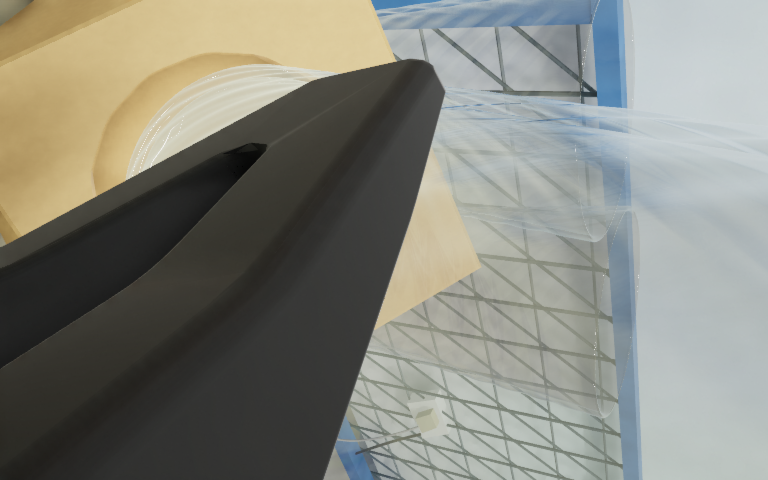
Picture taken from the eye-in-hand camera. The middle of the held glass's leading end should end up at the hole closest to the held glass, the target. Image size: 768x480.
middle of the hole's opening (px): [232, 187]
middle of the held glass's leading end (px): [259, 195]
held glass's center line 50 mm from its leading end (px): [339, 279]
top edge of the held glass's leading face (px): [256, 63]
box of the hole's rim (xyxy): [91, 53, 356, 312]
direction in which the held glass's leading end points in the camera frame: [-0.40, -0.33, 0.86]
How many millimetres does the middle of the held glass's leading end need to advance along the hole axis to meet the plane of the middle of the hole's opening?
Unclear from nearly end-on: probably 2 to 22 mm. A look from the side would help.
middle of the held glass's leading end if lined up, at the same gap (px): [245, 203]
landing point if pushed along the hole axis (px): [245, 179]
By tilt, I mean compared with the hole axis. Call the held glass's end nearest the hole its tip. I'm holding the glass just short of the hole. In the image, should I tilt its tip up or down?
Down
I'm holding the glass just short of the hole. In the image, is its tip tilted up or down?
Up
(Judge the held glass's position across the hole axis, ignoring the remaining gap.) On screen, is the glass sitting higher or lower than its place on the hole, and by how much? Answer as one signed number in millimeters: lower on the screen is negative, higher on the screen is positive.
+2 mm
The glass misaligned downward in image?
No
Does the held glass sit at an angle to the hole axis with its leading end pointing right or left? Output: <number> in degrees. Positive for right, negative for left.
-4.0
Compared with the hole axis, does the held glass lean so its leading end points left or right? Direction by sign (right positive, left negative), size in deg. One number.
-4.0
